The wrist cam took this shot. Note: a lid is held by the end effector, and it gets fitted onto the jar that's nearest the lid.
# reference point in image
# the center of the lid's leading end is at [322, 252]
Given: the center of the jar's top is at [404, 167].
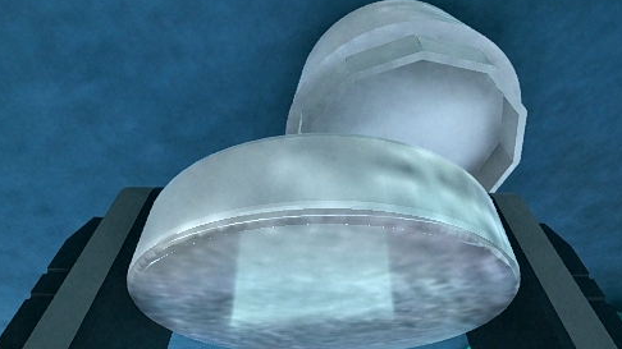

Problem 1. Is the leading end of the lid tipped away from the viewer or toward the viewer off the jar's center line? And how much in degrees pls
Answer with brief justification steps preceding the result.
If it were straight, the lid would be seen about 54° from end-on
It's seen about 61° from end-on
Its rear end leans 61 - 54 = 7° away from the viewer, so its leading end points toward the viewer
Answer: 7° toward
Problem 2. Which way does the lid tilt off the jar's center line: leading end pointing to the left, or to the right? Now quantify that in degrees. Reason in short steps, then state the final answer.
Leading end at [322, 252]
10 mm back along its center line: [323, 307]
If it were straight, that would be at [323, 304]
The difference has a component of 1.3 px to the left
At about 6.2 px/mm, that's 1.3 / 6.2 = 0.2 mm
Its rear end leans asin(0.2 / 10) = 1° that way, so its leading end points to the right
Answer: 1° right
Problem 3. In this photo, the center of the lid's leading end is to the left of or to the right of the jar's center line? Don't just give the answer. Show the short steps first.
Leading end at [322, 252], jar at [404, 167]
Gap along the axis ≈ 22.5 mm
Pushed straight on, it lands at [321, 171]
Its miss has a component of 82.5 px to the left
Scale that way ≈ 4.49 px/mm
Offset = 82.5 / 4.49 = 18.4 mm
Answer: left
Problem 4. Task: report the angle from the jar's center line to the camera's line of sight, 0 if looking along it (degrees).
42
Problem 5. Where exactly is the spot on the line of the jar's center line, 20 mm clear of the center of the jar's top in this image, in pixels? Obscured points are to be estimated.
[424, 238]
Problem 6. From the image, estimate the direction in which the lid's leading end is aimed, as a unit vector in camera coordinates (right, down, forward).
[0.00, -0.81, 0.59]
